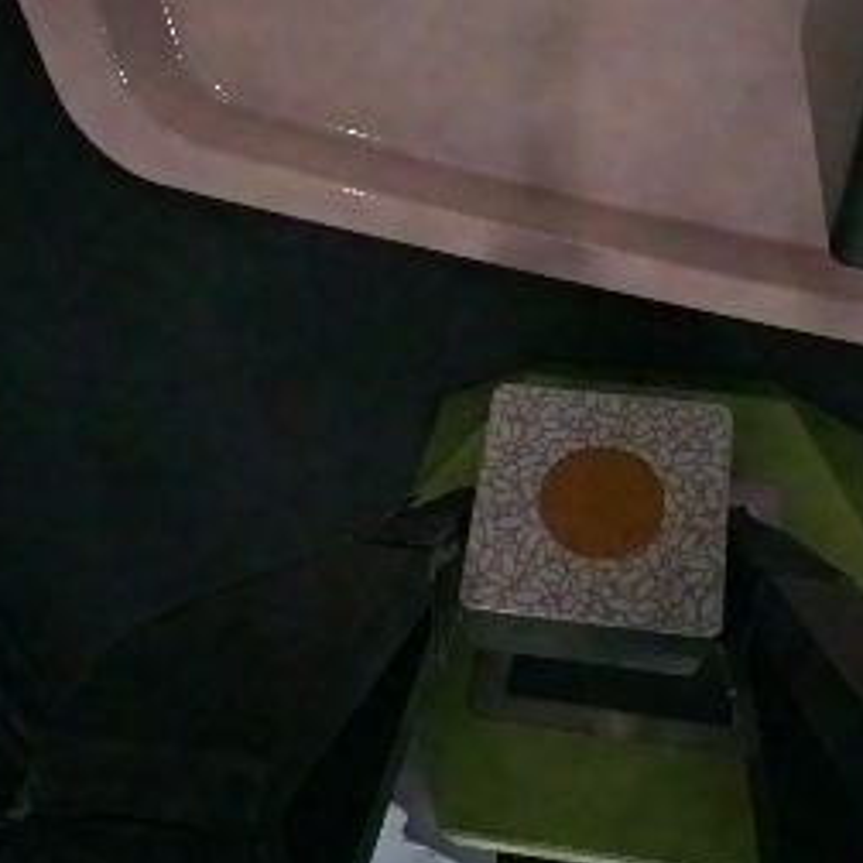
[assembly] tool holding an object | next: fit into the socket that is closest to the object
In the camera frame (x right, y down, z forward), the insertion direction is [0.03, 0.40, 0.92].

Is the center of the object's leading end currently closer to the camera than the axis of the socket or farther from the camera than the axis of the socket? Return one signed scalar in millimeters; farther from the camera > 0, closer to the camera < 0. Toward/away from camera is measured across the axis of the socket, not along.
+3.7
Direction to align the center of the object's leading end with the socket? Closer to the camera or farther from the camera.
Closer
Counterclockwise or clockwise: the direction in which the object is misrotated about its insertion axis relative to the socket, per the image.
counterclockwise
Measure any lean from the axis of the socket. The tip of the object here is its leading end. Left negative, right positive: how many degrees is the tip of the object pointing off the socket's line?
-3.5°
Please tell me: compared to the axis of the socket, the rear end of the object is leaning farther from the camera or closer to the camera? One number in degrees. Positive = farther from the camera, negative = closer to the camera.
-0.9
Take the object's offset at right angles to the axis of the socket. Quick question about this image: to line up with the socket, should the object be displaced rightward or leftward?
It should be displaced rightward.
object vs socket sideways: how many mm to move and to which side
6.4 mm, right
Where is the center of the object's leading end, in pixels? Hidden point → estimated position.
(594,554)
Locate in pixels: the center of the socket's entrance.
(631,594)
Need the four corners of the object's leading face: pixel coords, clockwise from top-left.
(500,445), (709,467), (697,676), (467,650)
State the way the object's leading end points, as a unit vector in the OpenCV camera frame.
[-0.03, 0.38, 0.92]
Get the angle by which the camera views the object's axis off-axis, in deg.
22.2°
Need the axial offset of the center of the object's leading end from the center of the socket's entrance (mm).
8.4 mm
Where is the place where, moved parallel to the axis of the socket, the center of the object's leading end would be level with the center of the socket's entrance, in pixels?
(594,573)
